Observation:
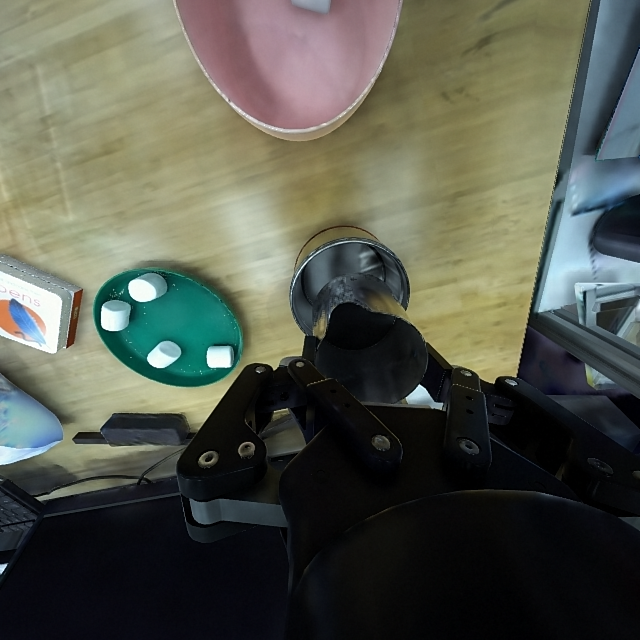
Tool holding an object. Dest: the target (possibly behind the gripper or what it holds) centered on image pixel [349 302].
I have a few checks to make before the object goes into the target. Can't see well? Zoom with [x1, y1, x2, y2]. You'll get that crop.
[250, 200, 500, 450]
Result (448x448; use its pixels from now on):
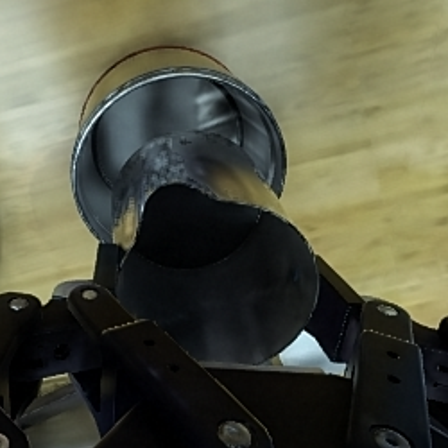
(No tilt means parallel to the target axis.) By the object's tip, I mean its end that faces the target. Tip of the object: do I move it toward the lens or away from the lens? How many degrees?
Toward the lens, 8°
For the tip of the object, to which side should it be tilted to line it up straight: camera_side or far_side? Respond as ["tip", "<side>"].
["tip", "camera_side"]
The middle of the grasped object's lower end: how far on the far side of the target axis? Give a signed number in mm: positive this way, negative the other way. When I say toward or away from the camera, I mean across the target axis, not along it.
+10.0
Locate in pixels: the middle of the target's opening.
(179, 183)
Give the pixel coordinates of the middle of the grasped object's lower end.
(187, 205)
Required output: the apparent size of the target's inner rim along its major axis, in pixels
210 px
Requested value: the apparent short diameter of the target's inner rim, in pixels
185 px
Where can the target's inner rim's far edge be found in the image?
(203, 262)
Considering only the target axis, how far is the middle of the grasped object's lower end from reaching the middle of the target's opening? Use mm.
7.8 mm
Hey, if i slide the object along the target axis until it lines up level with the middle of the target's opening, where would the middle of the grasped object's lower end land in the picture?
(185, 198)
